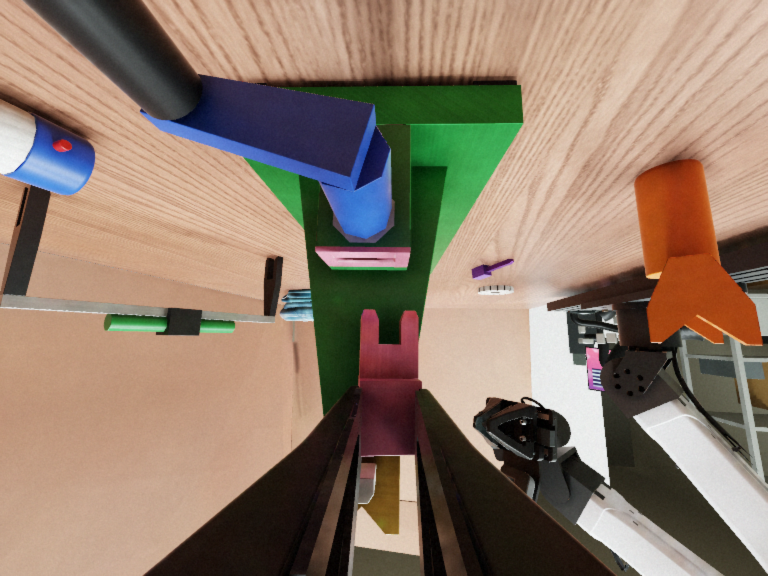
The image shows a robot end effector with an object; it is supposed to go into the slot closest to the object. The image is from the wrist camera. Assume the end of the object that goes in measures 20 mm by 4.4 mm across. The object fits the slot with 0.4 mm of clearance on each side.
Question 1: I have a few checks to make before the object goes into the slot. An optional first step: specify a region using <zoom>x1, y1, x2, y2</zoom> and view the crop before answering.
<zoom>240, 160, 540, 460</zoom>
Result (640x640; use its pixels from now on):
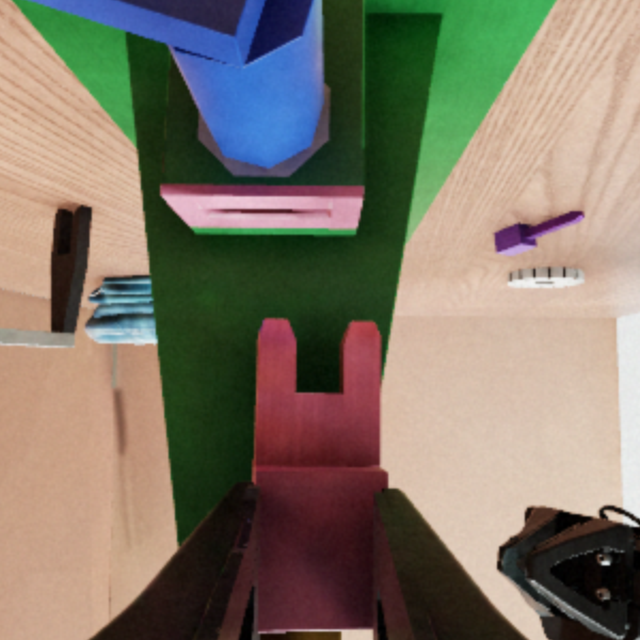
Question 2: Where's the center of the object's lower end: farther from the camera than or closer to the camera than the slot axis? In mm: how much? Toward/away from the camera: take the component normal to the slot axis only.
1.1 mm closer
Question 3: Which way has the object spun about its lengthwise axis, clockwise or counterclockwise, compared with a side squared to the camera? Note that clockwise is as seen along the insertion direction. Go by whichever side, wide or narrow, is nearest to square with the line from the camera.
clockwise
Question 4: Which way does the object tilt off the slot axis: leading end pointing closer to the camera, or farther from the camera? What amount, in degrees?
0 deg
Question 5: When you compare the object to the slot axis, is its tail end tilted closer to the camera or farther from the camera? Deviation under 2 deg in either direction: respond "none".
none
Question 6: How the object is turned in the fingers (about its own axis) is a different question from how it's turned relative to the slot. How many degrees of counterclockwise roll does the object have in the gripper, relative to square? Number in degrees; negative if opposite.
-7
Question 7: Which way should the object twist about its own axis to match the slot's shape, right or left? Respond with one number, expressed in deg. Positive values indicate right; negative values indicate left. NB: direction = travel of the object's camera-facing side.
-8
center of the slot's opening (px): [267, 214]
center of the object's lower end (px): [319, 320]
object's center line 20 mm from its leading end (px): [317, 445]
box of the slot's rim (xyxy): [203, 209, 327, 218]
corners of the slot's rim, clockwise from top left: [203, 209], [327, 210], [327, 218], [210, 217]
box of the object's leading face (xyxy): [260, 318, 378, 323]
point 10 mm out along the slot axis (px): [265, 271]
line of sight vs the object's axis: 85 deg
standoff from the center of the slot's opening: 18.4 mm
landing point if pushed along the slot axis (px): [320, 213]
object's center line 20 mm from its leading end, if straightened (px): [316, 445]
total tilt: 0 deg
